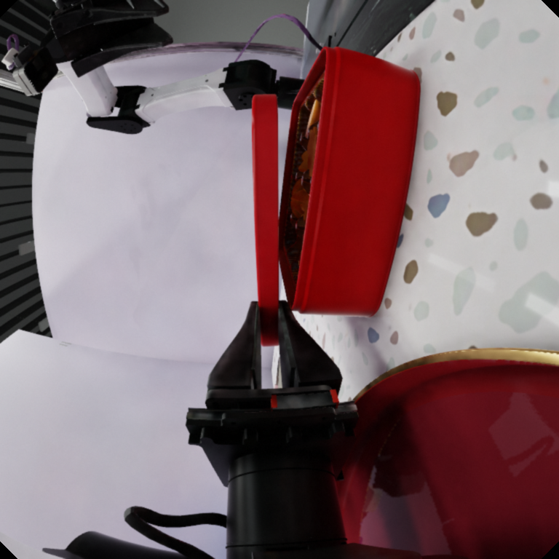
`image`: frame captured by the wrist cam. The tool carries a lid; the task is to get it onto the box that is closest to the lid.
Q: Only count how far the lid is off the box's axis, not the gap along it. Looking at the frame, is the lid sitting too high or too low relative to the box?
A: Too low

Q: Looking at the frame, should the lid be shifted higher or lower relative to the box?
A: Higher

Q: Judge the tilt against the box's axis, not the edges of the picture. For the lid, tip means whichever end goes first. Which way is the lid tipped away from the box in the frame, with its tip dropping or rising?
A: rising

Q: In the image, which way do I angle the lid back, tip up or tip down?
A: Tip down

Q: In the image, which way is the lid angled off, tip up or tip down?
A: Tip up
